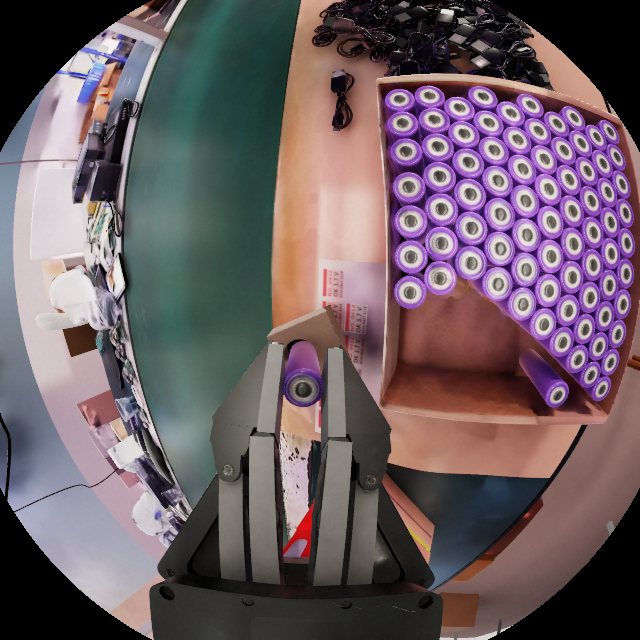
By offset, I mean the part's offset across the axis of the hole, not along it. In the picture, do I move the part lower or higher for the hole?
Move it lower in the picture.
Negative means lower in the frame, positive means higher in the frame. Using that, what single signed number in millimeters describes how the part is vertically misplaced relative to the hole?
+2.1 mm
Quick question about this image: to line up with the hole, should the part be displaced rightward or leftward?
It should be displaced leftward.
